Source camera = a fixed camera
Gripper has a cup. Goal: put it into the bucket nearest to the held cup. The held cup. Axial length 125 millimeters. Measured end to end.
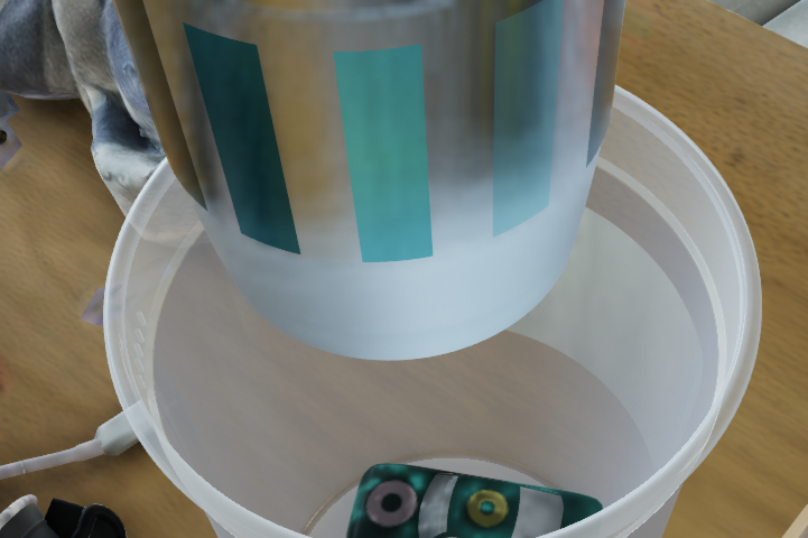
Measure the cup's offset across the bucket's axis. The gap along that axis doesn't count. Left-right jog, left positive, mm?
-4.8 mm
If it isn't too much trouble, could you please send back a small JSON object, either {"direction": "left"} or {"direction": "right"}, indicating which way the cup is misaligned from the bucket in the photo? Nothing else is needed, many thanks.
{"direction": "left"}
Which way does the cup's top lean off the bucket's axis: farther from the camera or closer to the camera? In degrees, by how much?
Farther, 1°
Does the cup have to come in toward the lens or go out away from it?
in
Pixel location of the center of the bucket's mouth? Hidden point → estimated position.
[427, 270]
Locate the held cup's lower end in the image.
[396, 218]
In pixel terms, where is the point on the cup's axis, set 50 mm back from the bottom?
[378, 10]
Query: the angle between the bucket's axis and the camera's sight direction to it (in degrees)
37°
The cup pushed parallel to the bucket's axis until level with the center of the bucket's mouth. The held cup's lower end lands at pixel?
[397, 225]
